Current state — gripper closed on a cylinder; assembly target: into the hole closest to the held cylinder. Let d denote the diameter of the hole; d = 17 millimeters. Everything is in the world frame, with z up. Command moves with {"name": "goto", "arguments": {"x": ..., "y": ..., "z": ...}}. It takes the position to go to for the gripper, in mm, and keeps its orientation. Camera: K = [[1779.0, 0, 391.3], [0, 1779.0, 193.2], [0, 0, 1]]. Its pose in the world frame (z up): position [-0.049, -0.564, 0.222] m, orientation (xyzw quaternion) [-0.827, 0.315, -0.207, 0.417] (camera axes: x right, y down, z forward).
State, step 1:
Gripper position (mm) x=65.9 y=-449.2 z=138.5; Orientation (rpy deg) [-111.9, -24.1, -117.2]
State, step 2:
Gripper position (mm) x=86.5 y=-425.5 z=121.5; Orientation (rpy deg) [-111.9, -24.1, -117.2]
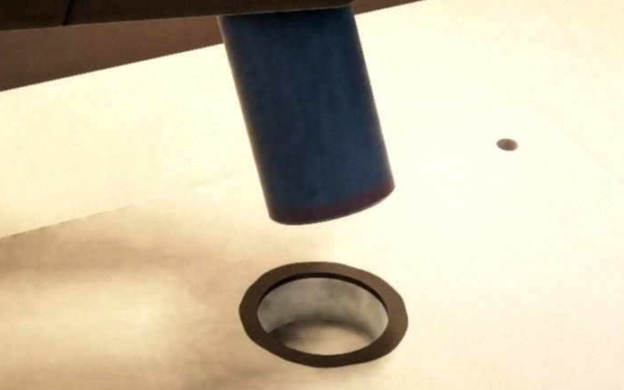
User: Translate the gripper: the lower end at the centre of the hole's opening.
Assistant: {"name": "goto", "arguments": {"x": 87.4, "y": -424.2, "z": 103.2}}

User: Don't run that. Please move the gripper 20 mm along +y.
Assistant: {"name": "goto", "arguments": {"x": 86.5, "y": -405.5, "z": 121.5}}

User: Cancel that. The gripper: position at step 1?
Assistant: x=65.9 y=-449.2 z=138.5

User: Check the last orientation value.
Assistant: [-111.9, -24.1, -117.2]
